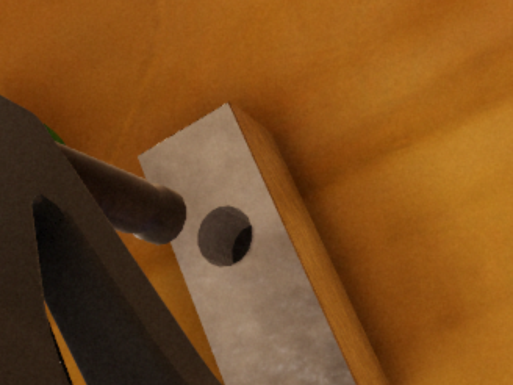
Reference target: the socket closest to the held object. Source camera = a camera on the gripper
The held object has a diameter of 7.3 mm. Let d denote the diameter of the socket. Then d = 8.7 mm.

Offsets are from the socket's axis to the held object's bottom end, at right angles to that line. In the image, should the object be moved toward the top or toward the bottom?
Top
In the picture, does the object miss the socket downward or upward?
It misses downward in the picture.
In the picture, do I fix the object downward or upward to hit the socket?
Fix it upward in the picture.
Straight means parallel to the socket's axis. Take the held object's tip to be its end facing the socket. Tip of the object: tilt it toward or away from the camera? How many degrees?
Away, 6°
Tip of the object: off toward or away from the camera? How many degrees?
Toward, 6°
